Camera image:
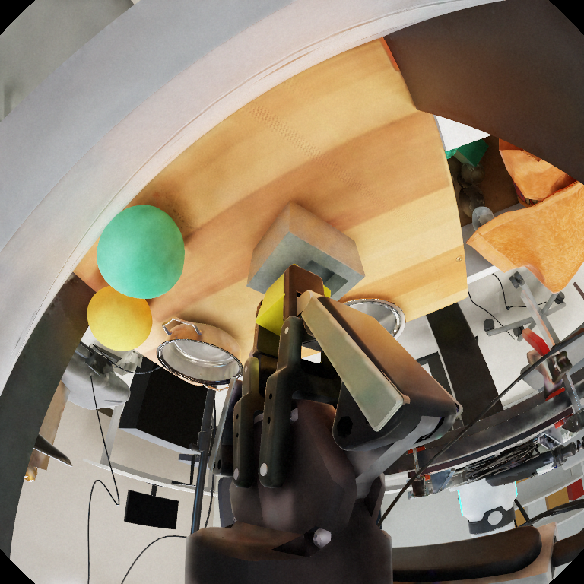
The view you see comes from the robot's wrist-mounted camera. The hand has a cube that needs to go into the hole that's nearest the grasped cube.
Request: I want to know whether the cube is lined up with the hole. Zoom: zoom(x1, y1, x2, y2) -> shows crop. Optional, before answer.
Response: zoom(220, 210, 370, 360)
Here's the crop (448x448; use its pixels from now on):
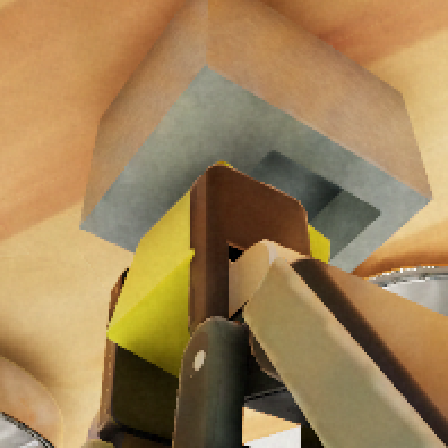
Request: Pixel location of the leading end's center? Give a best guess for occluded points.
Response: [233, 239]
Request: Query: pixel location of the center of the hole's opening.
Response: [286, 225]
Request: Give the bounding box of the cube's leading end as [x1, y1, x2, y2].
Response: [138, 156, 332, 311]
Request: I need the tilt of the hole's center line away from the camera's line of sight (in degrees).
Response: 44
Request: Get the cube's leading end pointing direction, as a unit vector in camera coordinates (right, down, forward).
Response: [0.16, -0.63, 0.76]
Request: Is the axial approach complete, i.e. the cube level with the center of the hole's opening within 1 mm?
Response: No
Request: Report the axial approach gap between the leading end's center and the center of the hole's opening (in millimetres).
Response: 8.2
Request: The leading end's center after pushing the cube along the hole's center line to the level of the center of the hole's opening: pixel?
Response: [233, 212]
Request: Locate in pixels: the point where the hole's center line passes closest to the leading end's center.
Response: [288, 252]
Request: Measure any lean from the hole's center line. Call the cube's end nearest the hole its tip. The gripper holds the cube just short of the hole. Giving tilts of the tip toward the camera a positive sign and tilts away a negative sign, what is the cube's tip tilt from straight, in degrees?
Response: -6°
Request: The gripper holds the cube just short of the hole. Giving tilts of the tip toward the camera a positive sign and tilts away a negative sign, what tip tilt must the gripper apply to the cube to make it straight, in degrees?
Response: +6°
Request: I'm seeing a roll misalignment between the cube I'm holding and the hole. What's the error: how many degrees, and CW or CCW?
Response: 3° CW
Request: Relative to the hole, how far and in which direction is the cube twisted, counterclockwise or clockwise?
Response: It's twisted 3° clockwise.
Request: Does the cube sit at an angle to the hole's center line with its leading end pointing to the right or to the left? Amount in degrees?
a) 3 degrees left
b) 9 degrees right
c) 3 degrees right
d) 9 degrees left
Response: b
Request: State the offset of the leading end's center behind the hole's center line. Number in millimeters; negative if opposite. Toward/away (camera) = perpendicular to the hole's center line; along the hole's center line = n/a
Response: -4.6
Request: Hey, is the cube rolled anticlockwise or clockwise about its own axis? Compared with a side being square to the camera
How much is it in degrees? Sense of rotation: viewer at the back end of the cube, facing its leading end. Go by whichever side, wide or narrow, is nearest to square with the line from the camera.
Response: 29 degrees clockwise
